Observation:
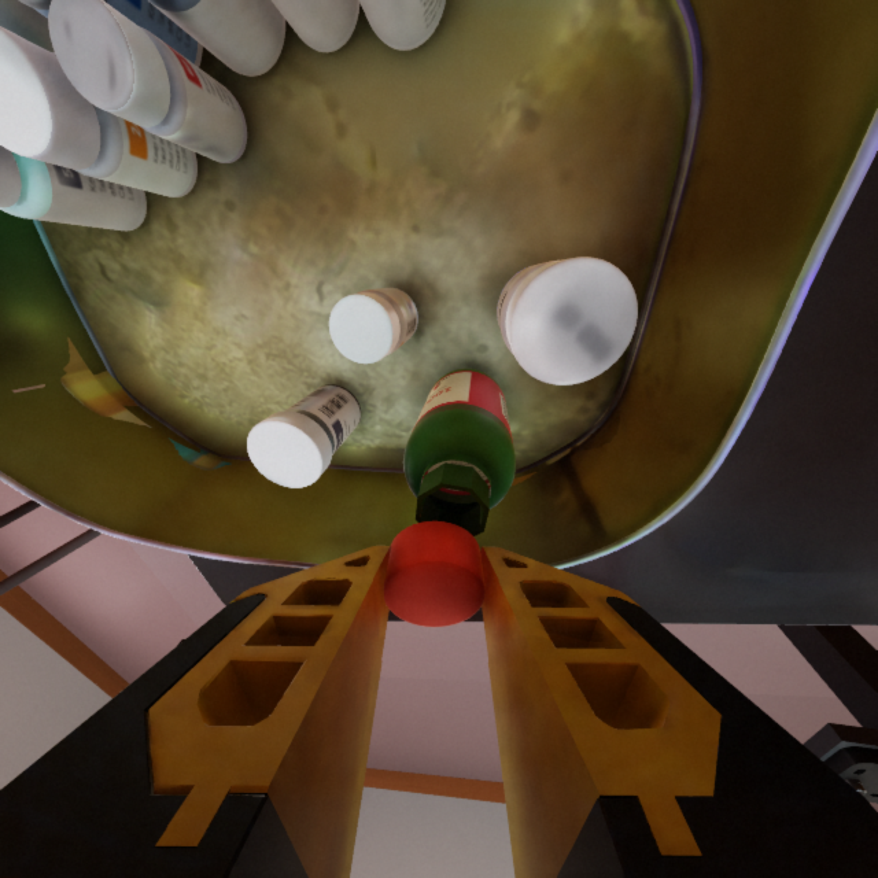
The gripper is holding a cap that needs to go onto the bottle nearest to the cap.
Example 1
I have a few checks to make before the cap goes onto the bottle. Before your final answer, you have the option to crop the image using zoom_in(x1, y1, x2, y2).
zoom_in(370, 440, 560, 630)
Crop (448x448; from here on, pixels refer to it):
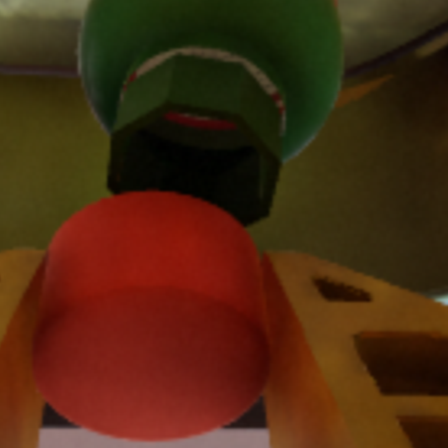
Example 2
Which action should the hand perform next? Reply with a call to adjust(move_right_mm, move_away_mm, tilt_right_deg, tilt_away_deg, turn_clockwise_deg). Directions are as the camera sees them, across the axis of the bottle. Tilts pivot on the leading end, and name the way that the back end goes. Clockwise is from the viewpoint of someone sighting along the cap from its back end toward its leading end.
adjust(2.9, -13.9, -7, 0, 0)
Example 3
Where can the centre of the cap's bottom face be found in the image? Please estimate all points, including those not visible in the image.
[152, 268]
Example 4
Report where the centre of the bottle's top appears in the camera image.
[190, 176]
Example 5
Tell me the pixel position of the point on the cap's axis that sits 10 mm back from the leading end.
[151, 337]
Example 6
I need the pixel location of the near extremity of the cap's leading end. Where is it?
[164, 188]
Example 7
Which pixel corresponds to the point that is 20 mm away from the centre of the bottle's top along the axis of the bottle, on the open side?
[171, 312]
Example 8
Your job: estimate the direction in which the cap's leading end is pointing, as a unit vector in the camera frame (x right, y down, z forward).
[0.00, -0.48, 0.88]
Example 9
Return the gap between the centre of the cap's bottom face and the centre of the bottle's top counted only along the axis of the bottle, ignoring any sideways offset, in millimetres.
2.6
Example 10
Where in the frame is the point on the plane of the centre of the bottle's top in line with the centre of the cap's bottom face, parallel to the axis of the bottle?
[155, 252]
